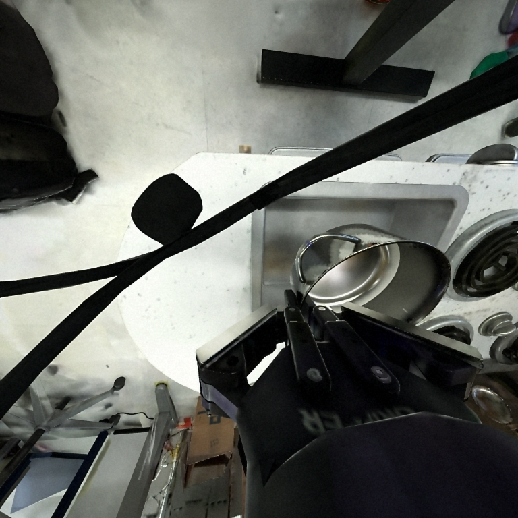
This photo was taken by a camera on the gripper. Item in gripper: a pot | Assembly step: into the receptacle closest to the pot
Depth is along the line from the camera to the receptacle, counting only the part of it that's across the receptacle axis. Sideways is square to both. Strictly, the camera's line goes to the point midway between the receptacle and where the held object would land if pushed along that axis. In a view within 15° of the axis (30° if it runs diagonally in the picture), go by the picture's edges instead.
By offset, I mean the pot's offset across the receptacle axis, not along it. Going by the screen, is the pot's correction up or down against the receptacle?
The correction is up on the screen.
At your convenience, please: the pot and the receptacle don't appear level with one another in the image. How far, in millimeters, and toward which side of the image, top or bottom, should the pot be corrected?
Toward the top, 13.7 mm
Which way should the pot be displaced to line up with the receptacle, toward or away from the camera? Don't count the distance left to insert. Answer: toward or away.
away
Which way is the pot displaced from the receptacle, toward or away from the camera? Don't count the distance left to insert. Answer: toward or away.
toward
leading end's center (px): (337, 268)
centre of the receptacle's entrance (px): (350, 263)
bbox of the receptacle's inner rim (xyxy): [260, 195, 459, 316]
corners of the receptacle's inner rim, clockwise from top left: (264, 195), (459, 199), (407, 309), (260, 316)
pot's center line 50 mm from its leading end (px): (363, 298)
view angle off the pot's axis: 44°
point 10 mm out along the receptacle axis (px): (355, 267)
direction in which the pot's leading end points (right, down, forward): [-0.07, -0.51, 0.86]
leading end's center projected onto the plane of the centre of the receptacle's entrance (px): (332, 264)
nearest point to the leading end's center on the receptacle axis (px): (356, 268)
